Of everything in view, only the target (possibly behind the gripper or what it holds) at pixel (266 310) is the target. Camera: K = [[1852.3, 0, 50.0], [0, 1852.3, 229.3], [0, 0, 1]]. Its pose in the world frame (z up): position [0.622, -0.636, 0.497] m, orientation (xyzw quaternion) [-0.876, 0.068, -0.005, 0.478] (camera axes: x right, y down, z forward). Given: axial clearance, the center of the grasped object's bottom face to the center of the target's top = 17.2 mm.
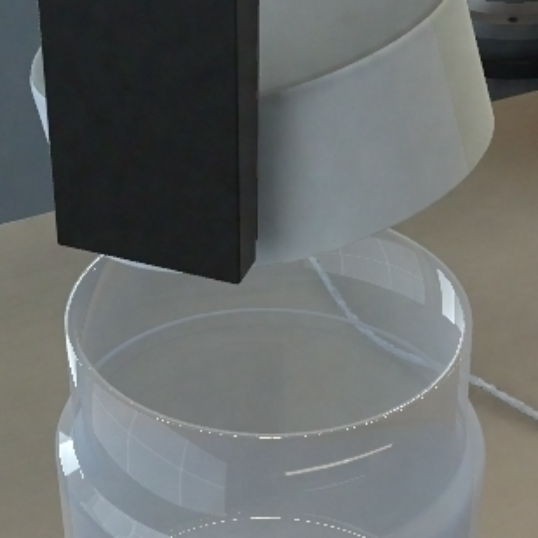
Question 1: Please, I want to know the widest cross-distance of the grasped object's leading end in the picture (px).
431

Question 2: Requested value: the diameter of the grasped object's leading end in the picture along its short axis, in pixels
183

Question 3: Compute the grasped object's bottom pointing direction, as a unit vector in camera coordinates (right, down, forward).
[0.28, 0.86, 0.43]

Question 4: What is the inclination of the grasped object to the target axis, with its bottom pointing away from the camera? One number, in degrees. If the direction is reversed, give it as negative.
-5

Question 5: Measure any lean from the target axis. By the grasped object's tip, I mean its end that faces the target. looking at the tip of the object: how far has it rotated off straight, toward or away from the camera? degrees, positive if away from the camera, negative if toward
-5°

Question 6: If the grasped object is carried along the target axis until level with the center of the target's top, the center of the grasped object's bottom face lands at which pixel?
(277, 250)

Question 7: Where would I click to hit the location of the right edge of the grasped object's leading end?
(493, 116)

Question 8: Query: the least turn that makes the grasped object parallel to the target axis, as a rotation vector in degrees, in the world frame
[8, 12, 0]

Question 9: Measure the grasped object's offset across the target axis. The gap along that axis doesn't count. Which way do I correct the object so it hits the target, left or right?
left

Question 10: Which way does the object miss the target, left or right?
right

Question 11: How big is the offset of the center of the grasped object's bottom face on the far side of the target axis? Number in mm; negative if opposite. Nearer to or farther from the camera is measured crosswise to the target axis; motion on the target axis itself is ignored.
17

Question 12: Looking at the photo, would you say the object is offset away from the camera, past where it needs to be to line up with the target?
Yes

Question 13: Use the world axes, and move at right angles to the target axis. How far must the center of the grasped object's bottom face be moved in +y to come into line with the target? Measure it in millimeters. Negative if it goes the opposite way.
-16

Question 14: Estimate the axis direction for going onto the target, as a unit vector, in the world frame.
[0.00, 0.00, -1.00]

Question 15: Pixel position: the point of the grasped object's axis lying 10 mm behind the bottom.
(264, 107)

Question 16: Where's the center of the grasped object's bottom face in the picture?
(278, 162)

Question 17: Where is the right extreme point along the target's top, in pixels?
(474, 314)

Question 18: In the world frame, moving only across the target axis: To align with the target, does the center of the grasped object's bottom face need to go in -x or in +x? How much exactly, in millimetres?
6 mm -x
